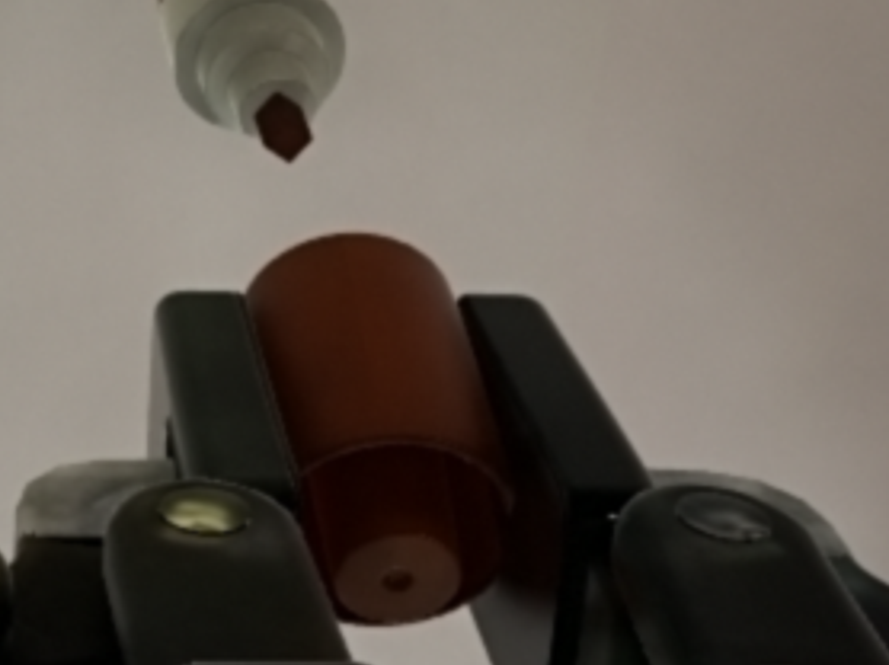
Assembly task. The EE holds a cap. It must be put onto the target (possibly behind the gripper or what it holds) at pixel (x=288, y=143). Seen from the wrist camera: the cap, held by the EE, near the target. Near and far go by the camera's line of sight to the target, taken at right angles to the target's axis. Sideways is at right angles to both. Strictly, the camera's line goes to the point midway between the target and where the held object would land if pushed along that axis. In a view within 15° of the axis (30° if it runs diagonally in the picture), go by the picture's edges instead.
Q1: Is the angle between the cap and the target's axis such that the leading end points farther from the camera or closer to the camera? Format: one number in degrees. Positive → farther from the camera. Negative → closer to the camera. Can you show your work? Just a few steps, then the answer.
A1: If it were straight, the cap would be seen about 37° from end-on
It's seen about 39° from end-on
Its back end leans 39 - 37 = 2° farther from the camera, so its leading end points closer to the camera
Final answer: -2
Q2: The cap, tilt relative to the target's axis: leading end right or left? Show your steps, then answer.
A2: Leading end at [345, 317]
30 mm back along its center line: [397, 577]
If it were straight, that would be at [428, 560]
The difference has a component of 34.5 px left
At about 14.15 px/mm, that's 34.5 / 14.15 = 2.4 mm
Its back end leans asin(2.4 / 30) = 5° that way, so its leading end points right
Final answer: Right
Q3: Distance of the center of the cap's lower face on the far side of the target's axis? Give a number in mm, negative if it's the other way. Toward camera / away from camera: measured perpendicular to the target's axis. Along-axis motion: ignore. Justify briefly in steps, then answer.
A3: Leading end at [345, 317], target at [288, 143]
Gap along the axis ≈ 26.5 mm
Pushed straight on, it lands at [290, 158]
Its miss has a component of 14.6 px farther from the camera
Scale that way ≈ 8.88 px/mm
Offset = 14.6 / 8.88 = 1.6 mm
Final answer: 1.6
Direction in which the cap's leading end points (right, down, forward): [0.03, -0.55, 0.83]
